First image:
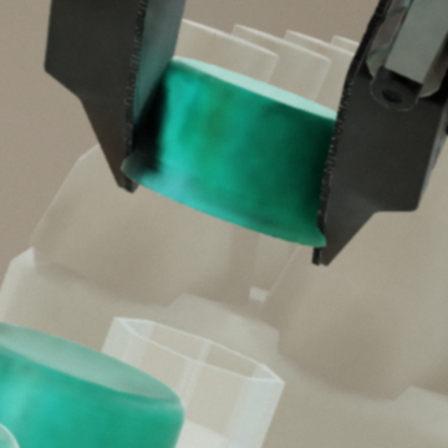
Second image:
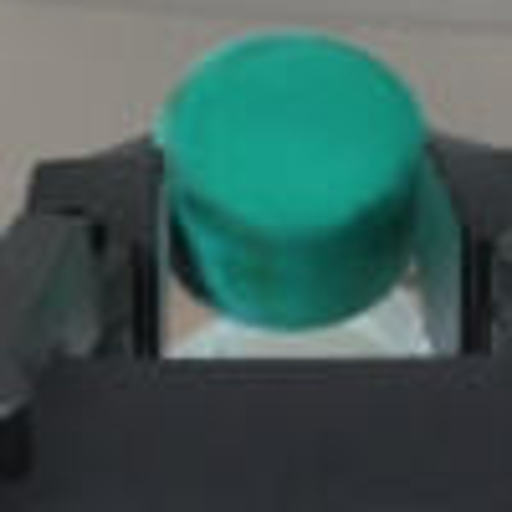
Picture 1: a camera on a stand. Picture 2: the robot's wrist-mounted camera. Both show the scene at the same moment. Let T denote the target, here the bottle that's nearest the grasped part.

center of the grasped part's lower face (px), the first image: [223, 209]
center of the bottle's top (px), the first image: [199, 349]
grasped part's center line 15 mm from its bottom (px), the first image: [260, 108]
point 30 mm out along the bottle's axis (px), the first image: [276, 148]
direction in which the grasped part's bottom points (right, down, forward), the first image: [-0.34, 0.93, 0.13]
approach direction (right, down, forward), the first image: [-0.35, 0.93, 0.14]
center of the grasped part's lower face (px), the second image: [288, 220]
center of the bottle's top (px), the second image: [319, 328]
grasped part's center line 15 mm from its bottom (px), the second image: [291, 145]
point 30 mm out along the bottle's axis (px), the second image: [331, 192]
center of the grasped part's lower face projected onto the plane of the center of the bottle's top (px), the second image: [283, 305]
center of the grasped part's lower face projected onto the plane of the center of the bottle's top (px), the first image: [175, 336]
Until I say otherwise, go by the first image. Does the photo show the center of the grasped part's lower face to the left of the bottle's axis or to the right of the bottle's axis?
left
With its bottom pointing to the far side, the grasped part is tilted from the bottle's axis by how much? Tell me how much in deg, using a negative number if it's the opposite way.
0
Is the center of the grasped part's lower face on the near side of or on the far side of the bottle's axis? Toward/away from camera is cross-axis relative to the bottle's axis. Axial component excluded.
far side
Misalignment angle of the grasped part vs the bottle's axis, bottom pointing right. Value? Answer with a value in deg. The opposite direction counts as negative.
0
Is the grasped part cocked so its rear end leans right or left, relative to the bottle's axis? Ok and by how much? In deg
0°
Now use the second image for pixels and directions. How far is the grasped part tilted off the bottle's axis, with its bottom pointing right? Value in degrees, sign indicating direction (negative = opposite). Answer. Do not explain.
0
